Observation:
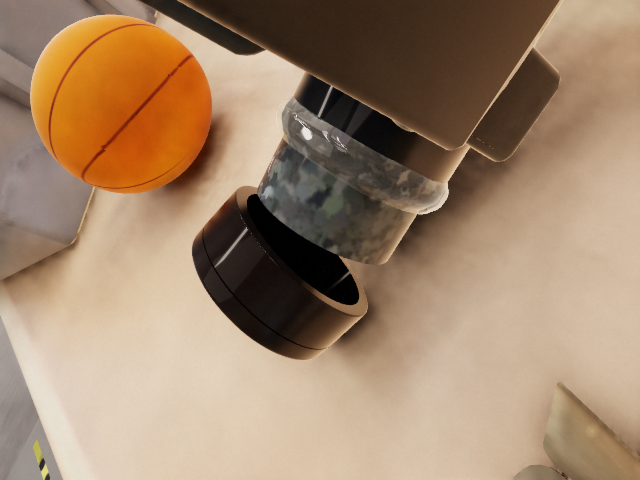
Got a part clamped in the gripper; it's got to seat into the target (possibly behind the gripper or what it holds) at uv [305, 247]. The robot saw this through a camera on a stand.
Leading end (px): x=324, y=220
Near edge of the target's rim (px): x=287, y=266
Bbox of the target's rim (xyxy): [246, 194, 359, 304]
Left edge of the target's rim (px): x=251, y=194
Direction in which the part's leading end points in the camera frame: [-0.47, 0.82, 0.33]
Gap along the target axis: 9.0 mm
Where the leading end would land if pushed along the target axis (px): x=303, y=242
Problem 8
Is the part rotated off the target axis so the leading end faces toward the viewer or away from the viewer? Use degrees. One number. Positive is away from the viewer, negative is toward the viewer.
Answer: 5
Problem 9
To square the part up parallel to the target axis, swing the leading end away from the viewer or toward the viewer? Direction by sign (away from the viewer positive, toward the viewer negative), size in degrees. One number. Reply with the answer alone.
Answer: -5
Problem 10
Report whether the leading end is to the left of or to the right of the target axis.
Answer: Left
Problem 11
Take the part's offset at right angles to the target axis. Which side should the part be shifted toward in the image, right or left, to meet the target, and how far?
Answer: Right, 1.4 mm
